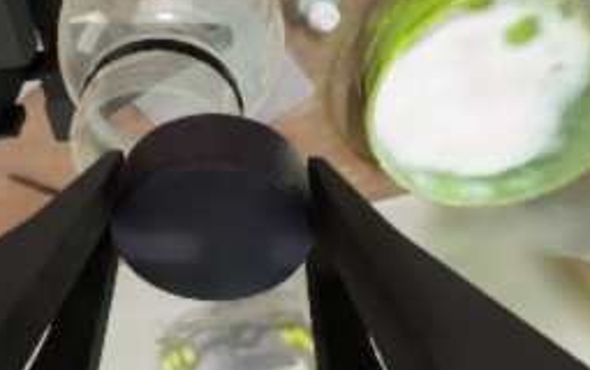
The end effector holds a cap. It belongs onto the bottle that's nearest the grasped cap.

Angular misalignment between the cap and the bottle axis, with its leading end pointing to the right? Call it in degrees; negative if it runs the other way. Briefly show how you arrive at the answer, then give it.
Leading end at [214, 188]
10 mm back along its center line: [213, 225]
If it were straight, that would be at [213, 224]
The difference has a component of 0.5 px to the left
At about 5.21 px/mm, that's 0.5 / 5.21 = 0.1 mm
Its rear end leans asin(0.1 / 10) = 1° that way, so its leading end points to the right
So: 1
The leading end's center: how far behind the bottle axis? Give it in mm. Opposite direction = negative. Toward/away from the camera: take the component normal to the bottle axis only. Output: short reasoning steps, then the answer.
Leading end at [214, 188], bottle at [155, 155]
Gap along the axis ≈ 6.2 mm
Pushed straight on, it lands at [214, 167]
Its miss has a component of 7.6 px away from the viewer
Scale that way ≈ 3.52 px/mm
Offset = 7.6 / 3.52 = 2.2 mm
So: 2.2
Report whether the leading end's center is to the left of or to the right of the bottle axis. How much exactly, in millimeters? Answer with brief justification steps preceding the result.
Leading end at [214, 188], bottle at [155, 155]
Gap along the axis ≈ 6.2 mm
Pushed straight on, it lands at [214, 167]
Its miss has a component of 59.2 px to the right
Scale that way ≈ 4.65 px/mm
Offset = 59.2 / 4.65 = 12.7 mm
So: right, 12.7 mm
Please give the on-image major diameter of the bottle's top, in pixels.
172 px
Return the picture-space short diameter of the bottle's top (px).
130 px
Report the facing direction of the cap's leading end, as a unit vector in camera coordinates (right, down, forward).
[0.02, -0.54, 0.84]
